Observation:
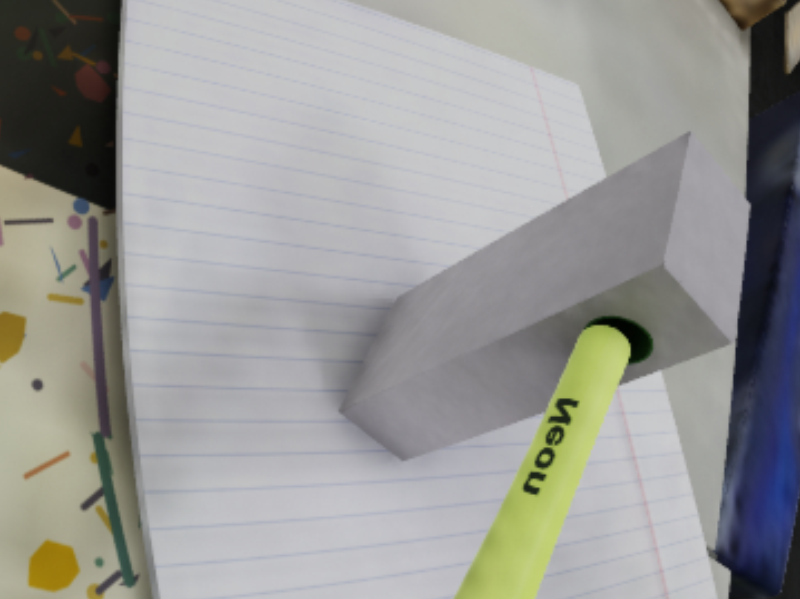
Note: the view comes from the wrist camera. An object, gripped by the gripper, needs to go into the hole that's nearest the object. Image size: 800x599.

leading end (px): [607, 339]
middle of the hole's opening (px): [618, 341]
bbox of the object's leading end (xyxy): [583, 320, 632, 358]
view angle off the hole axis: 48.5 deg
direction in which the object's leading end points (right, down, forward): [0.37, -0.66, 0.65]
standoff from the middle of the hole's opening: 2.1 mm
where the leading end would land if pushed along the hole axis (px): [609, 332]
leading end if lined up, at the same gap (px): [616, 348]
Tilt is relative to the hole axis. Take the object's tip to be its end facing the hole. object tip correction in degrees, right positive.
-6.2
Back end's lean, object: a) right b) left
b
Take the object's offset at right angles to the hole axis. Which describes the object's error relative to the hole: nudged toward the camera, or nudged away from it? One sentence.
It's nudged toward the camera.
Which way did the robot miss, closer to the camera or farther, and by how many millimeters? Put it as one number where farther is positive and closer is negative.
-2.0 mm
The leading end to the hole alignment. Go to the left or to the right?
right
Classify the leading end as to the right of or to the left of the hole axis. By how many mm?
2.1 mm left
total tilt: 6.2 deg
